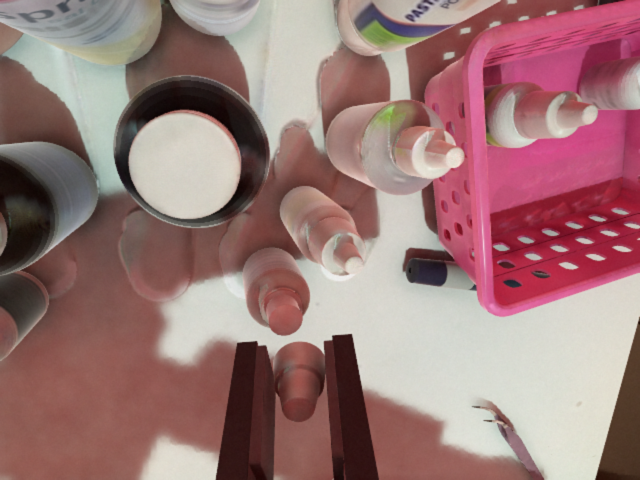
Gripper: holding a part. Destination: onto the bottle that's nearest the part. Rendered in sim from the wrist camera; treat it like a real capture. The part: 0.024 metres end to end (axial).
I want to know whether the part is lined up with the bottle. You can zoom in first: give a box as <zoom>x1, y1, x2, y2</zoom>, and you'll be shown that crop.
<zoom>210, 270, 400, 460</zoom>
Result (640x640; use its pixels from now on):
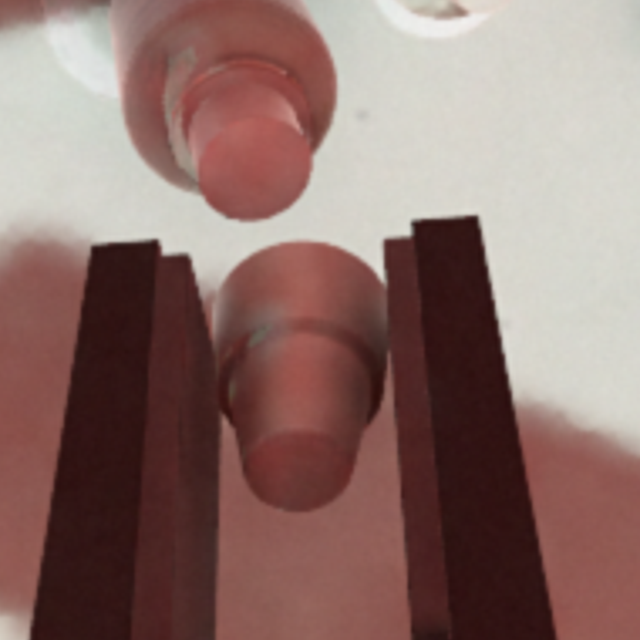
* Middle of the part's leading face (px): (302, 315)
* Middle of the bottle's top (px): (255, 170)
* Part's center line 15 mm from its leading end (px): (300, 407)
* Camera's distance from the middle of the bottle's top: 16.7 cm
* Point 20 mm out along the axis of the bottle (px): (283, 258)
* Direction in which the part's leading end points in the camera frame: [-0.03, -0.31, 0.95]
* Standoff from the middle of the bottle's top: 21 mm
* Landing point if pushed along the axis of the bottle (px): (271, 217)
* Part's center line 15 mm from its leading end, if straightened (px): (331, 402)
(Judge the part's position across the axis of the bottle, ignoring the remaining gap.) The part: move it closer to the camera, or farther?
Closer
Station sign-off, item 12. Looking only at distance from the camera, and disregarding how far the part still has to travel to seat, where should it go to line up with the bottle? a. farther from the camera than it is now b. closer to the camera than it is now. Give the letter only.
b
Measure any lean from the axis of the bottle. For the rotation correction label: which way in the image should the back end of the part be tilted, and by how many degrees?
Right, 11.8°
